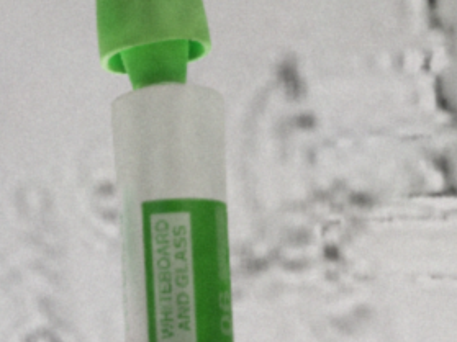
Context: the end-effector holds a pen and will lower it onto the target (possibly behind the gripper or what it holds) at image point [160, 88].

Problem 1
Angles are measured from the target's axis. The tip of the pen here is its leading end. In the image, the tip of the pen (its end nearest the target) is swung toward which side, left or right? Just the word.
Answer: right

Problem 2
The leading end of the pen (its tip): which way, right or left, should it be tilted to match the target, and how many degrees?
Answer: Left, 5°

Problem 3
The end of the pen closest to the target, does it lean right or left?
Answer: It leans right.

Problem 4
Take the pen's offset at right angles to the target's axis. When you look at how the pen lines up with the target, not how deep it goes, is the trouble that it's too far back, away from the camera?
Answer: No

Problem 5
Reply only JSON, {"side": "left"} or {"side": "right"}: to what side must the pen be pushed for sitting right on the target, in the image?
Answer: {"side": "left"}

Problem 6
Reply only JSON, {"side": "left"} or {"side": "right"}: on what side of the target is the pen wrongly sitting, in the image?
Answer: {"side": "right"}

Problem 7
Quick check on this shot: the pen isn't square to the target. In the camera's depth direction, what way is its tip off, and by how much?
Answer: Away from the camera, 2°
